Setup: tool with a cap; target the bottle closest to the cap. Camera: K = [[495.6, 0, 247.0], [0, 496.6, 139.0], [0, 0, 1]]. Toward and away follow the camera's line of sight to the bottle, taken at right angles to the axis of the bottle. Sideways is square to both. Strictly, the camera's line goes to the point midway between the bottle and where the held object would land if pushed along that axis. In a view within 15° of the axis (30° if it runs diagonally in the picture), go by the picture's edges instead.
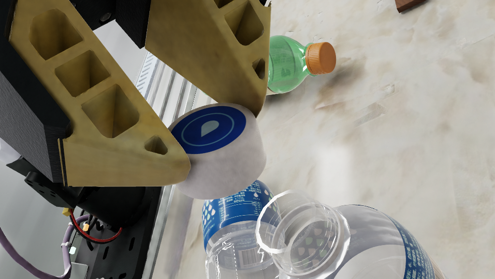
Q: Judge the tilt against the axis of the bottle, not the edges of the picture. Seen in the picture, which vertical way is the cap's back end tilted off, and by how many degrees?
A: Up, 24°
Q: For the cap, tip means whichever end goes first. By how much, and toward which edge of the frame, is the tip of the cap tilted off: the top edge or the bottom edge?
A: 24° toward the bottom edge
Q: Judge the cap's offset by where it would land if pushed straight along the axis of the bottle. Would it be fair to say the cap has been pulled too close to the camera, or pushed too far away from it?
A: pushed
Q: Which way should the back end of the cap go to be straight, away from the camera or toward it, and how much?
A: Away from the camera, 6 degrees.
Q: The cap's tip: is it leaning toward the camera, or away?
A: away
